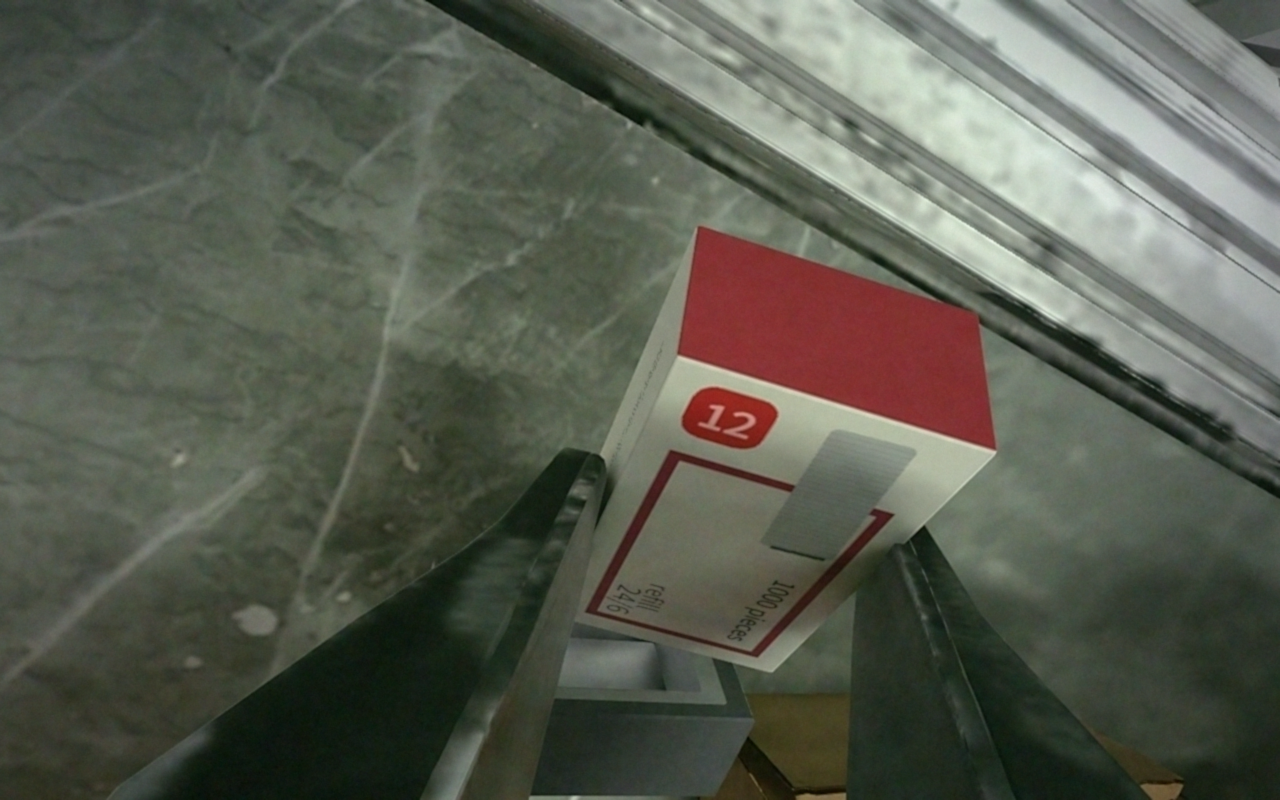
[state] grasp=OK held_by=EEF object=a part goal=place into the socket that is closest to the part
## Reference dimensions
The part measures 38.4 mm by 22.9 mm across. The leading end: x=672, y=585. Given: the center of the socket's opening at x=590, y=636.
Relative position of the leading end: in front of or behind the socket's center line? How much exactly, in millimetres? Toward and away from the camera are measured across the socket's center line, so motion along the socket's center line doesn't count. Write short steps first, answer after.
Leading end at x=672, y=585, socket at x=590, y=636
Gap along the axis ≈ 20.6 mm
Pushed straight in, it lands at x=638, y=665
Its miss has a component of 8.0 px toward the viewer
Scale that way ≈ 3.82 px/mm
Offset = 8.0 / 3.82 = 2.1 mm
So: in front, 2.1 mm
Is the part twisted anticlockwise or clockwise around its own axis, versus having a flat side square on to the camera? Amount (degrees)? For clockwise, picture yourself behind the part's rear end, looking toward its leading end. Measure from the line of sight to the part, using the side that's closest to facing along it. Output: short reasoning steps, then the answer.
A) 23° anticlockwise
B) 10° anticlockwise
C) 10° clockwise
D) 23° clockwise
Across its leading end, its midline runs from x=566, y=556 to x=775, y=613
Square to the camera, that would run from x=583, y=522 to x=765, y=649
So it's rolled about 23° anticlockwise
So: A
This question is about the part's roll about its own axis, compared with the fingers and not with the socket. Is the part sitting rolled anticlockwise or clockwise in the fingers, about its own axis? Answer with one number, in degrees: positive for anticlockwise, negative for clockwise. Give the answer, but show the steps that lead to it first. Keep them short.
Across its leading end, its midline runs from x=566, y=556 to x=775, y=613
Square in the fingers, that would run from x=567, y=554 to x=775, y=615
So it's rolled about 1° anticlockwise
So: 1
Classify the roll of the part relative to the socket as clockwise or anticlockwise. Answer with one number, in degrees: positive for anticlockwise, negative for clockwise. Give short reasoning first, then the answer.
Across its leading end, its midline runs from x=566, y=556 to x=775, y=613
Matched to the socket, that would run from x=564, y=582 to x=773, y=588
So it's rolled about 14° clockwise
So: -14
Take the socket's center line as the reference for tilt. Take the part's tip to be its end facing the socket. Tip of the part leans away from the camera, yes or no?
Yes
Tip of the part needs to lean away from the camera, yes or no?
No
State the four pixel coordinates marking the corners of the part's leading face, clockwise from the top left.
x=579, y=502, x=778, y=557, x=772, y=674, x=553, y=617
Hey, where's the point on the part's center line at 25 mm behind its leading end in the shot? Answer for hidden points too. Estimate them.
x=720, y=513
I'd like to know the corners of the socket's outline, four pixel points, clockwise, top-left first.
x=483, y=583, x=672, y=598, x=702, y=692, x=491, y=683
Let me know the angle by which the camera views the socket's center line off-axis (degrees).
47°
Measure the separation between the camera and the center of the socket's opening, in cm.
17.7 cm
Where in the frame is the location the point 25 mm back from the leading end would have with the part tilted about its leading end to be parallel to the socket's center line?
x=720, y=472
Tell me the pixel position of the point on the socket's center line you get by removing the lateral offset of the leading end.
x=621, y=555
